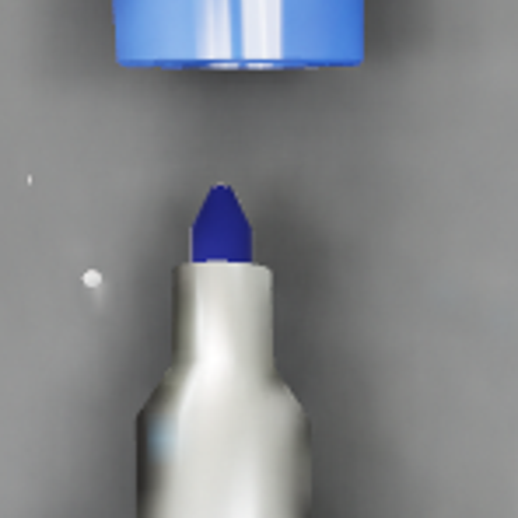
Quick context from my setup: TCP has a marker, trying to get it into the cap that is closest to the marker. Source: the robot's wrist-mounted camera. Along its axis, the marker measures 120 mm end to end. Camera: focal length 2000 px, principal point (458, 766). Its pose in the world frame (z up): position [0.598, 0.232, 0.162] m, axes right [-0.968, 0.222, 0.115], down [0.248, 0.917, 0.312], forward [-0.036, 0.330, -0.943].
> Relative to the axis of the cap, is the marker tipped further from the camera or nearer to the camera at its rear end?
Nearer
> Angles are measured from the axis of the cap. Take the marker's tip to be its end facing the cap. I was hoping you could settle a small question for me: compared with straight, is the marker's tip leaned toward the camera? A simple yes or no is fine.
No
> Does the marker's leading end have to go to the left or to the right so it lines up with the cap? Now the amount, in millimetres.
Right, 1.8 mm
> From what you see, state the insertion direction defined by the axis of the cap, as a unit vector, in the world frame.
[-0.22, -0.98, 0.00]
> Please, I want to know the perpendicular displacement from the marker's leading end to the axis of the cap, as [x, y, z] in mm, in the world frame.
[-1.7, 0.4, 2.1]
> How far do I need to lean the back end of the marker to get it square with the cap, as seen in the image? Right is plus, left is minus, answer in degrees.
2°
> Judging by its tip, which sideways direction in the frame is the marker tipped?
Right
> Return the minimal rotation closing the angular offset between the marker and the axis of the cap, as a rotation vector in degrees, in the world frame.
[-14, 3, 2]
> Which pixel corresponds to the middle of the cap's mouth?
(241, 65)
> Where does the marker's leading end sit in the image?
(221, 184)
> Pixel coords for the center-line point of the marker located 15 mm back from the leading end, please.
(222, 389)
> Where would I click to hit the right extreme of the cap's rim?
(333, 65)
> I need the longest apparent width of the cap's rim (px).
183 px
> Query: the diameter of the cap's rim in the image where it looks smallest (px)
4 px
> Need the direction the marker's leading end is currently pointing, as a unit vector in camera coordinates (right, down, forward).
[0.00, -1.00, -0.07]
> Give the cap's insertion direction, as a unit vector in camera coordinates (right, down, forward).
[-0.01, -0.95, -0.31]
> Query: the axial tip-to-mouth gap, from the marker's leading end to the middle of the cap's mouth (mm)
8.2 mm
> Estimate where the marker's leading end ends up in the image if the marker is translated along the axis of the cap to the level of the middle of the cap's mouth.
(216, 66)
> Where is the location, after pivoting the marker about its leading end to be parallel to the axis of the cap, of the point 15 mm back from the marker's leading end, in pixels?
(229, 388)
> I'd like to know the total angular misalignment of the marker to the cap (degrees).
14°
